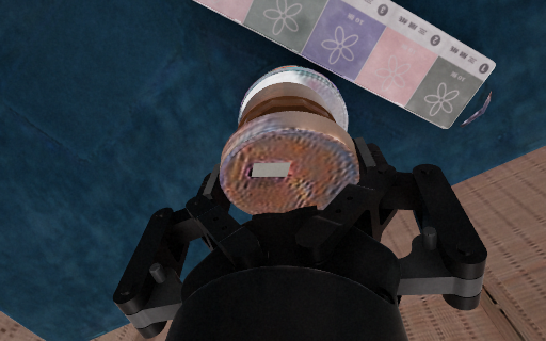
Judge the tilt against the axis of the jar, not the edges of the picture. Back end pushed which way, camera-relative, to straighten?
Toward the camera.

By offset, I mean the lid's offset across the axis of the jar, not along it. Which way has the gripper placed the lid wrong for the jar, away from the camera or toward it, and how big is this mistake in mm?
Toward the camera, 4 mm.

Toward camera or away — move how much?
4 mm away from the camera.

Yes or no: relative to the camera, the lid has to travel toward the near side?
No
